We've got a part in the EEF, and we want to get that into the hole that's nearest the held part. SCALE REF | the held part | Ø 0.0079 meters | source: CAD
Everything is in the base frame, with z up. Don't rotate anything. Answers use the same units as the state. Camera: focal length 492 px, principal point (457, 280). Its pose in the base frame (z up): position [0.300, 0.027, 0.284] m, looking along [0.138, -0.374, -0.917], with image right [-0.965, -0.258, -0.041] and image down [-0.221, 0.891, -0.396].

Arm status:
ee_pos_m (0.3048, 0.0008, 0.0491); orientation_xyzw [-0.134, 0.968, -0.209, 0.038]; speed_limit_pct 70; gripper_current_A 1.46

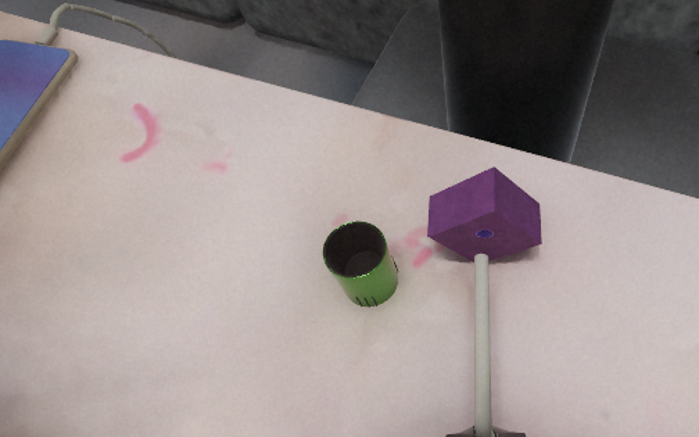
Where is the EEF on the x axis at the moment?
0.3048 m
